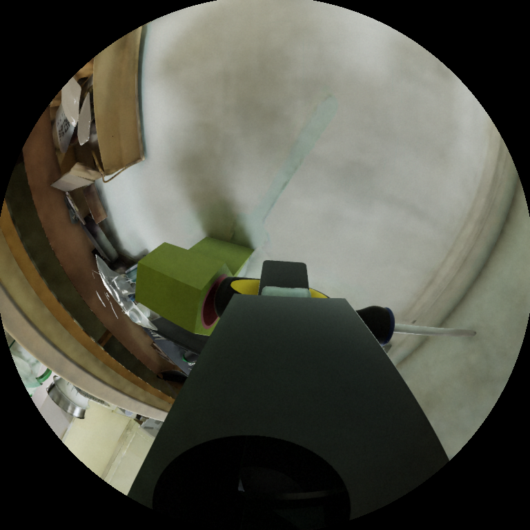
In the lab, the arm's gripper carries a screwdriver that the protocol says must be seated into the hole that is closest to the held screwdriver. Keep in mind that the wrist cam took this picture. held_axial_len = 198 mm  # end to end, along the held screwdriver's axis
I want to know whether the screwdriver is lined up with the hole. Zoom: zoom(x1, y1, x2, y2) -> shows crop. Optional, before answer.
zoom(170, 220, 290, 340)
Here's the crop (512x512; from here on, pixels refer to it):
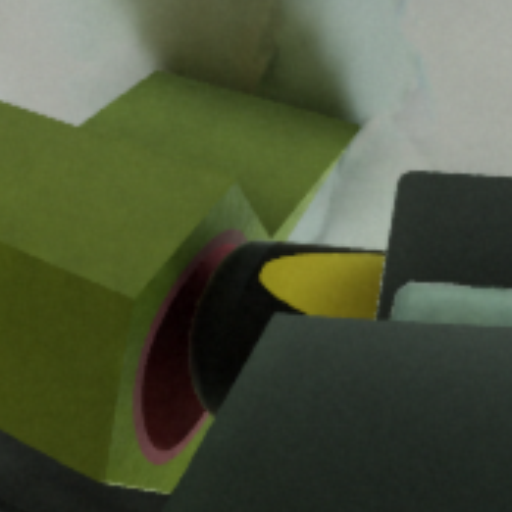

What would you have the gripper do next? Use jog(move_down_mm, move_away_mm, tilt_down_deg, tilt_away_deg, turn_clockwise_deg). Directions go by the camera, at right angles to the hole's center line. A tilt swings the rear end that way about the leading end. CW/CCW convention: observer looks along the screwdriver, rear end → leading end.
jog(3.8, 3.9, 6, 0, 0)

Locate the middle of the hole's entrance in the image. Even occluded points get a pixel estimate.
(198, 349)

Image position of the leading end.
(209, 322)

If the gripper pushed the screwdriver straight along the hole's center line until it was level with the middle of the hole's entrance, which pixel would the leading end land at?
(198, 318)
